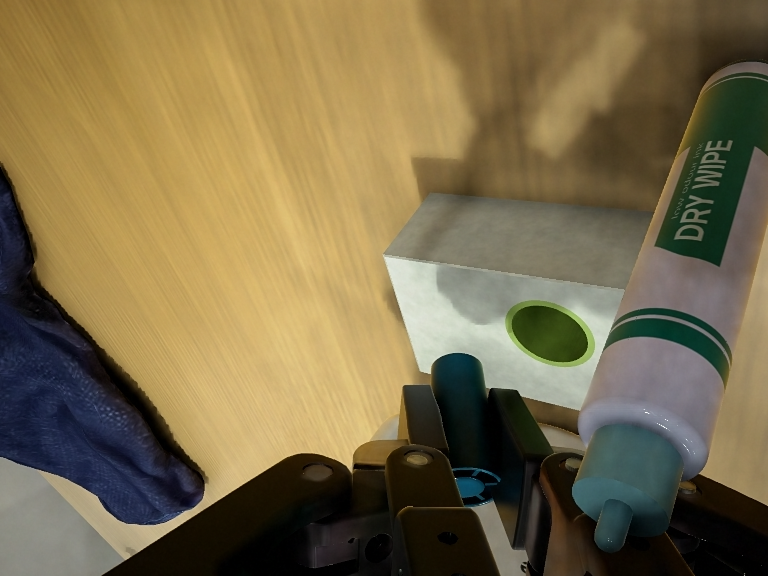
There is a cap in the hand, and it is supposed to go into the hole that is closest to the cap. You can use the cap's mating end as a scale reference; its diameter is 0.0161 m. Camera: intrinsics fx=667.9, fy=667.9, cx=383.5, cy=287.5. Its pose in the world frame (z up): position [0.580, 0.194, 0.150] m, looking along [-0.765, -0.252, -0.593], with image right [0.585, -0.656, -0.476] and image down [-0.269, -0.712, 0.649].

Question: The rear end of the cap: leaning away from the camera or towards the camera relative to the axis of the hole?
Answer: towards
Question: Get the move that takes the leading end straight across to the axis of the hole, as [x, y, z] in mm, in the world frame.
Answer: [17.4, -9.4, 0.0]
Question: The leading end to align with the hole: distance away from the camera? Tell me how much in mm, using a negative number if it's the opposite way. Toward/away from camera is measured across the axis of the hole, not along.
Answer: -9.6
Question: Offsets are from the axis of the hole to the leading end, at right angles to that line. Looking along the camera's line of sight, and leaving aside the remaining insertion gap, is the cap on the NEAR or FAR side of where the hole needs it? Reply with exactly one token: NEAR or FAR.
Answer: FAR
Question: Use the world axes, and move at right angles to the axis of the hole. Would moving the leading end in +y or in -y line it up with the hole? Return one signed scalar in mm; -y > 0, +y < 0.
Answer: 9.4
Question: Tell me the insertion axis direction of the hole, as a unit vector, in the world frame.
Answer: [0.00, 0.00, -1.00]
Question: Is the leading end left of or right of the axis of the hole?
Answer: left
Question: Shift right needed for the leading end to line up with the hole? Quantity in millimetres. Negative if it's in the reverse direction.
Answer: 17.2
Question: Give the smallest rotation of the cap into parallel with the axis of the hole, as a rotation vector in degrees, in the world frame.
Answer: [-18, -20, 0]
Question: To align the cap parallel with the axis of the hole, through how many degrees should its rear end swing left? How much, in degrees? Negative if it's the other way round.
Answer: 26
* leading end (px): (456,368)
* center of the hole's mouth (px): (548,334)
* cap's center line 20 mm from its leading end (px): (460,432)
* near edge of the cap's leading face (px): (462,351)
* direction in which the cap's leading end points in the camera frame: [0.03, -0.70, 0.72]
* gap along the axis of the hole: 17.1 mm
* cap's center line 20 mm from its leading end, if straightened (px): (423,426)
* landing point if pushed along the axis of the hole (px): (481,324)
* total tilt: 27°
